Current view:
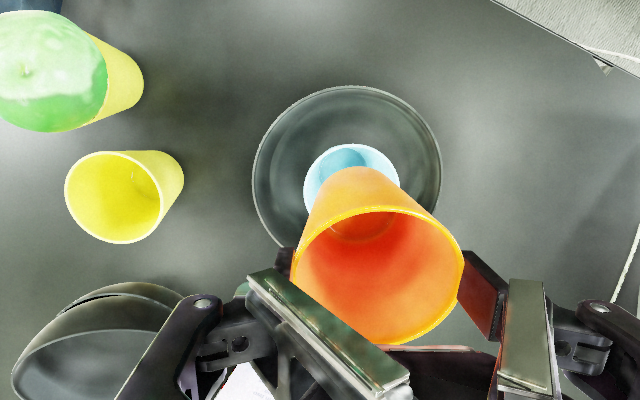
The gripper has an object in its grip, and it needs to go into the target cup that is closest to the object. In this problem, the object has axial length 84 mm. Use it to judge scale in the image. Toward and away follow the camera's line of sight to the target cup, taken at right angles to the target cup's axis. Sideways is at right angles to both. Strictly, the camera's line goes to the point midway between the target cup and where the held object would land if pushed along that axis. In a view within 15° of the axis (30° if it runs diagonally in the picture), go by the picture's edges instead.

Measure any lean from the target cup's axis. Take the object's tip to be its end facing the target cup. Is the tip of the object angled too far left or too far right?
Too far right
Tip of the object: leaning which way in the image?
Right
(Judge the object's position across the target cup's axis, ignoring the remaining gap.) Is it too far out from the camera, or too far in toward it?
Too far in toward the camera, 6.4 mm.
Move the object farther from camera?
Yes
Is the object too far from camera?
No
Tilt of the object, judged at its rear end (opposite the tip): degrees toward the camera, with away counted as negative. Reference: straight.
-7°
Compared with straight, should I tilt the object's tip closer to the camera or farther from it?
Farther from the camera.
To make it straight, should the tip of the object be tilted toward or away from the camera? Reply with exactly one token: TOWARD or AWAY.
AWAY
